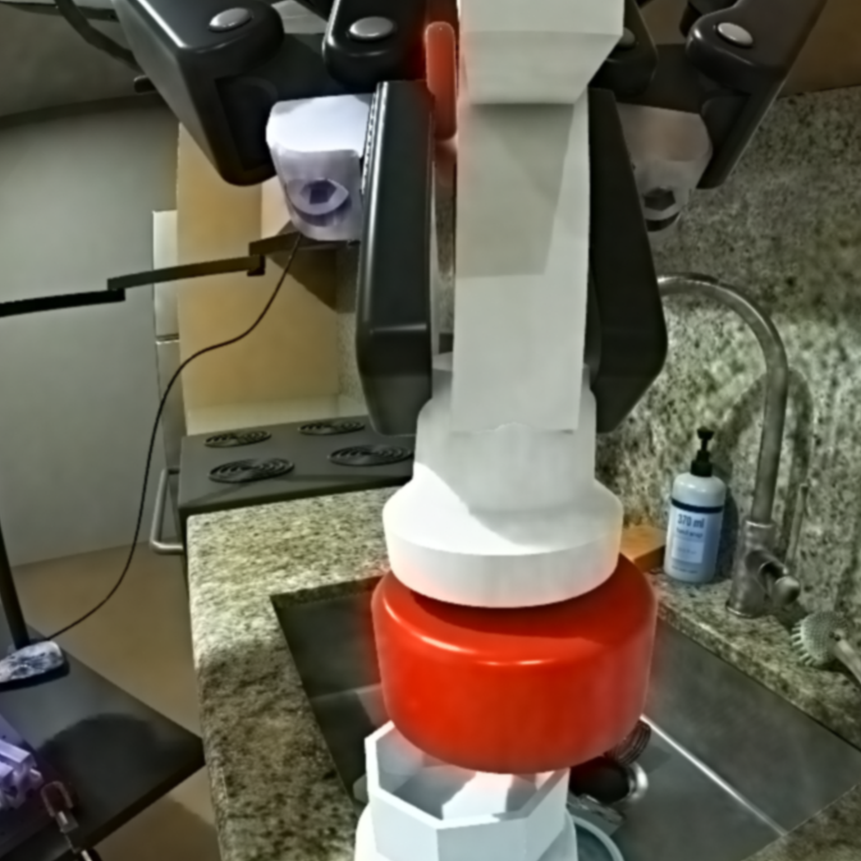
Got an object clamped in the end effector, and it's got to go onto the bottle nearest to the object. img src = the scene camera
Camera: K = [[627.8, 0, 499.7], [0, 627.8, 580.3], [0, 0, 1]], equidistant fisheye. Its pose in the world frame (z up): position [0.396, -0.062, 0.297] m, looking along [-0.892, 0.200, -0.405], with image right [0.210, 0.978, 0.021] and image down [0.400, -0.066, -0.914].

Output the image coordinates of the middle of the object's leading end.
(514, 682)
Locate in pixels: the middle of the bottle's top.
(464, 754)
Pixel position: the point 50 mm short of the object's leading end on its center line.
(512, 254)
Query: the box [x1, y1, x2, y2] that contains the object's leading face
[383, 616, 645, 774]
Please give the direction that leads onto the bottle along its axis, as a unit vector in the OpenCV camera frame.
[-0.02, 0.91, 0.41]
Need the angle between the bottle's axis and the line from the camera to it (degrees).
50 degrees
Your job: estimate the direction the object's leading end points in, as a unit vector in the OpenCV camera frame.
[0.01, 0.89, 0.46]
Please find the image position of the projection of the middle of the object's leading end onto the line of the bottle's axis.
(463, 692)
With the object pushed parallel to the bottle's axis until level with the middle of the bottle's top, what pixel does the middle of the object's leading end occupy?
(512, 743)
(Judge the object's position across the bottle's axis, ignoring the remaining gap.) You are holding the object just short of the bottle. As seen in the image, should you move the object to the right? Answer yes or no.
No
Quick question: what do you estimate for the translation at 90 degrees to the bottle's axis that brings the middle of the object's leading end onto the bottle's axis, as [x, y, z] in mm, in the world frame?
[1.3, -6.7, 0.0]
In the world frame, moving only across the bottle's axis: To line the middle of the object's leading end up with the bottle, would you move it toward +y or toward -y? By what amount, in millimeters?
-y, 7 mm
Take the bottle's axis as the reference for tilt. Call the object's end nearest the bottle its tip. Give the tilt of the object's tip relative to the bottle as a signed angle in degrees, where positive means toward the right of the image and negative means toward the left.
+2°
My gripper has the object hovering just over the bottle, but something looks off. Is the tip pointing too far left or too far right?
Too far right.
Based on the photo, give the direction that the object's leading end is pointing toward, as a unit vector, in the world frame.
[-0.05, 0.05, -1.00]
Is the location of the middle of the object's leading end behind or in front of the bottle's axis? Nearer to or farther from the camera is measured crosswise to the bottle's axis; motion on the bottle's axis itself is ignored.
Behind
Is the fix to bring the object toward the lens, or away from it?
Toward the lens, 3 mm.
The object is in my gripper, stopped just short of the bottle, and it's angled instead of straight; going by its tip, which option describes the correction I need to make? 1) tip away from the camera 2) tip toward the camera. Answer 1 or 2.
2
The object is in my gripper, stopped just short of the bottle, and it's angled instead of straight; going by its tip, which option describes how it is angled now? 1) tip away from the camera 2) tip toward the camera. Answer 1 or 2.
1
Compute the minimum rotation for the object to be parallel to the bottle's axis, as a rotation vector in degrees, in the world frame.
[-3, -3, 0]
